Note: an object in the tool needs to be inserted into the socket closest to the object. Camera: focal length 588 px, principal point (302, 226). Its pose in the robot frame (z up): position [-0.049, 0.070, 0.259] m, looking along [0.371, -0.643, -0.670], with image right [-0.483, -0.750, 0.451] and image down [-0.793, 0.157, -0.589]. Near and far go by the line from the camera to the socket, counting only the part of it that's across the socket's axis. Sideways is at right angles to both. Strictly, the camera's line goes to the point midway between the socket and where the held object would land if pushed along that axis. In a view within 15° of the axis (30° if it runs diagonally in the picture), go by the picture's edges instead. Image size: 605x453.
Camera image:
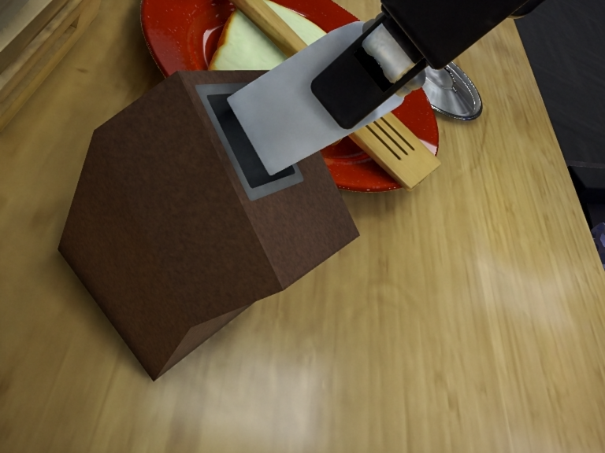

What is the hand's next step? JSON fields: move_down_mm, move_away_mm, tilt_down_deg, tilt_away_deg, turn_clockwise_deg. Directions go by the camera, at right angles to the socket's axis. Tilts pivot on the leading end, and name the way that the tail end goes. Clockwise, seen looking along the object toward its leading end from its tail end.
{"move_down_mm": 0.3, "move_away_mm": -8.0, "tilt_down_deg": 0, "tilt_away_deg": -1, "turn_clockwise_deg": 7}
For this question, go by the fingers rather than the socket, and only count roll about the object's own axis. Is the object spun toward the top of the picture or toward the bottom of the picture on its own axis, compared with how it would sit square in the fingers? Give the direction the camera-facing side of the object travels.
up
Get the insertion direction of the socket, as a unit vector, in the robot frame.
[0.28, 0.33, -0.90]
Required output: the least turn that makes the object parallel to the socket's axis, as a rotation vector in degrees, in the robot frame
[0, 0, 0]
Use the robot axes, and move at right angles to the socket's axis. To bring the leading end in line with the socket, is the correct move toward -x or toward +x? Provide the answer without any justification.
-x
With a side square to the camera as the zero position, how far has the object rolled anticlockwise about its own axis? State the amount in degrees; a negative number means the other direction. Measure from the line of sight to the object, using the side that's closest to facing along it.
-2
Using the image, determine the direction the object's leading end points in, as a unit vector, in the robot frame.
[0.27, 0.34, -0.90]
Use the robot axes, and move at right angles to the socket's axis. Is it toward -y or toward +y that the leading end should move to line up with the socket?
+y
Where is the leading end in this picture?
(265, 129)
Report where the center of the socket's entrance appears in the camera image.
(254, 137)
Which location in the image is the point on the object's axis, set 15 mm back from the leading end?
(294, 112)
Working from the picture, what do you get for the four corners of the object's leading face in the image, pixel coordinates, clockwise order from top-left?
(225, 98), (262, 86), (300, 156), (269, 176)
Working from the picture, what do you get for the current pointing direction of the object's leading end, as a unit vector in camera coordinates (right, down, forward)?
[-0.79, 0.37, 0.48]
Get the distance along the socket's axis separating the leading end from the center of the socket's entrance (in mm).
2
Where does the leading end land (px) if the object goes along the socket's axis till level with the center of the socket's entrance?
(262, 131)
